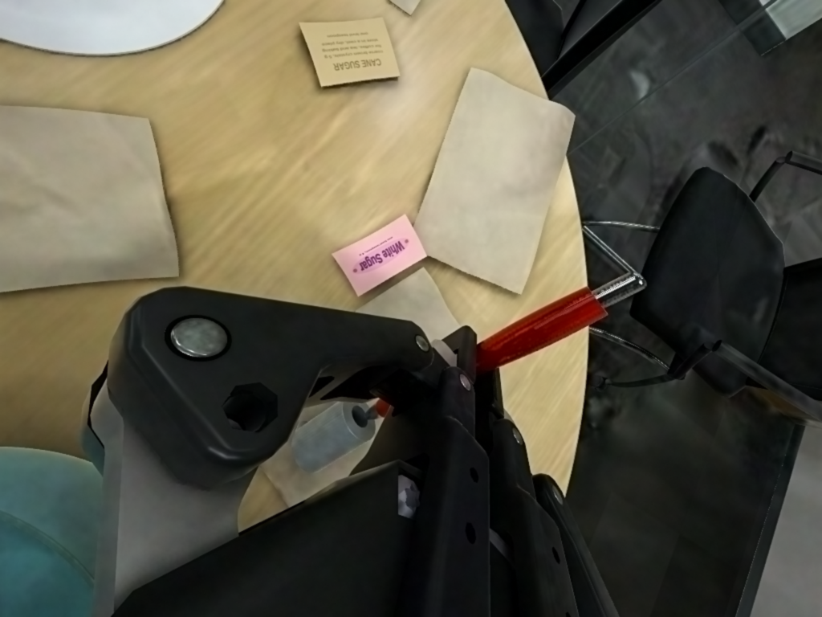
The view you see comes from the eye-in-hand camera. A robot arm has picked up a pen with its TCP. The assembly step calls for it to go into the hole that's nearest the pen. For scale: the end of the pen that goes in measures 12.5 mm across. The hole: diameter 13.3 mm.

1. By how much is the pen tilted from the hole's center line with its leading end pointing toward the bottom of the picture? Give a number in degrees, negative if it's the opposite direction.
-4
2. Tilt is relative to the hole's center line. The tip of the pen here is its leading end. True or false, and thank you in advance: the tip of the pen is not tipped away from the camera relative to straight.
False
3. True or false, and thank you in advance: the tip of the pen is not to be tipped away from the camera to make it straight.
True
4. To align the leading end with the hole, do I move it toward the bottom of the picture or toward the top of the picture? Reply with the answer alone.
up
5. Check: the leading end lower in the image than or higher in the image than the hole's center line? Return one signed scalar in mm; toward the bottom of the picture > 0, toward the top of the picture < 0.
2
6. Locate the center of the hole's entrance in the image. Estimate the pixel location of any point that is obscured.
(359, 416)
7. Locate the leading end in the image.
(367, 416)
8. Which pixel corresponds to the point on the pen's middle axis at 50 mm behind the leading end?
(429, 384)
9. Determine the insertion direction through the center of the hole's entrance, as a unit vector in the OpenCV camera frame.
[-0.79, 0.57, 0.21]
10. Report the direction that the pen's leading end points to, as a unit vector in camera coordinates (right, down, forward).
[-0.68, 0.51, 0.52]
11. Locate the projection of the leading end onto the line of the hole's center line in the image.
(365, 412)
